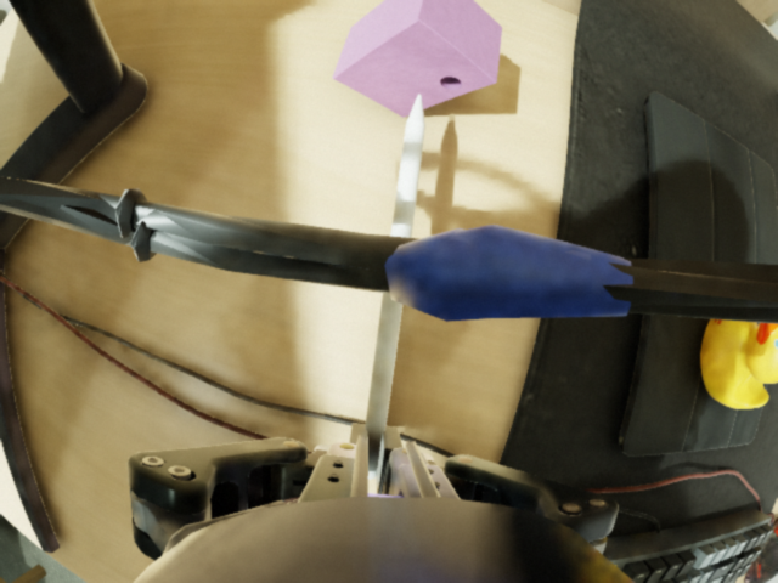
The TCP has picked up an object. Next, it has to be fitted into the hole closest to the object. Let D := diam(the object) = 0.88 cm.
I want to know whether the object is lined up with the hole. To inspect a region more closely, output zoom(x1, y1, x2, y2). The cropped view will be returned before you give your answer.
zoom(360, 40, 490, 170)
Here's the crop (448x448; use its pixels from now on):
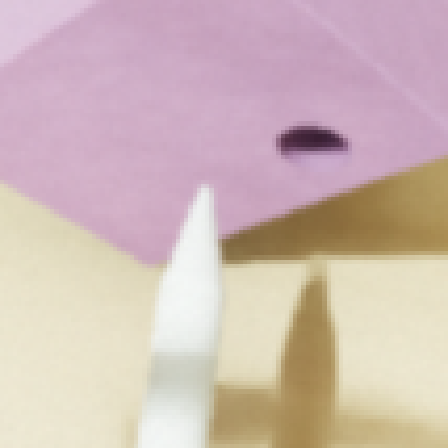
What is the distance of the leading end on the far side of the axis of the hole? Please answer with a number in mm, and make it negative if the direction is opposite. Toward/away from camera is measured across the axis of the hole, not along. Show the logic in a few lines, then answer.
Leading end at [206, 188], hole at [315, 149]
Gap along the axis ≈ 10.2 mm
Pushed straight in, it lands at [218, 132]
Its miss has a component of 3.9 px to the far side
Scale that way ≈ 4.05 px/mm
Offset = 3.9 / 4.05 = 1.0 mm
=> +1.0
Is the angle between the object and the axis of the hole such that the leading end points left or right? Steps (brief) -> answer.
Leading end at [206, 188]
30 mm back along its center line: [181, 378]
If it were straight, that would be at [164, 373]
The difference has a component of 17.9 px right
At about 7.78 px/mm, that's 17.9 / 7.78 = 2.3 mm
Its tail end leans asin(2.3 / 30) = 4° that way, so its leading end points left
=> left
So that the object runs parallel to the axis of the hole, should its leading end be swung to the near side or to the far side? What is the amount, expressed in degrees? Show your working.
Leading end at [206, 188]
30 mm back along its center line: [181, 378]
If it were straight, that would be at [164, 373]
The difference has a component of 2.0 px to the far side
At about 3.26 px/mm, that's 2.0 / 3.26 = 0.6 mm
Its tail end leans asin(0.6 / 30) = 1° that way, so its leading end points to the near side
=> far side, 1°
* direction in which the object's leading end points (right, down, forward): [0.13, -0.99, 0.03]
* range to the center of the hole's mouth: 18.6 cm
